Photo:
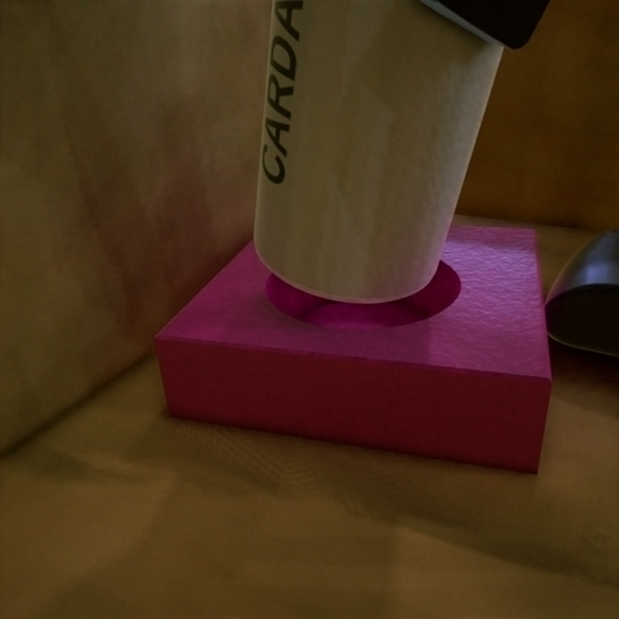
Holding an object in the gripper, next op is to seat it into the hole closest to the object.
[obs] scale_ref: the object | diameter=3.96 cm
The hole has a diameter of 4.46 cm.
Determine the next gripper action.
Swing the object's top 10.7 degrees left and 8.7 degrees away from the camera, pivoting on its lower end. Shift the object 3.6 mm right and 4.8 mm away from the camera. Then slide it straight in.

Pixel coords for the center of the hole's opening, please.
[361, 281]

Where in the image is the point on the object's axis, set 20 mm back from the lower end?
[361, 164]

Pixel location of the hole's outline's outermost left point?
[265, 283]

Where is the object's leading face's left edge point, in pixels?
[254, 239]

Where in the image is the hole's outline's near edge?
[364, 329]

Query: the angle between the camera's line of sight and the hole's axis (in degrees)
64.8

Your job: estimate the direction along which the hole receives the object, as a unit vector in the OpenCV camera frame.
[0.05, 0.88, 0.46]

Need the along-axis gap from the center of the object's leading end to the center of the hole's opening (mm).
9.5

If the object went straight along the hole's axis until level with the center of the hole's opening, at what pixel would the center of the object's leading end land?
[346, 290]

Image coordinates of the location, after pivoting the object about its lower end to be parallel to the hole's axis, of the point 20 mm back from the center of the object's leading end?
[342, 158]
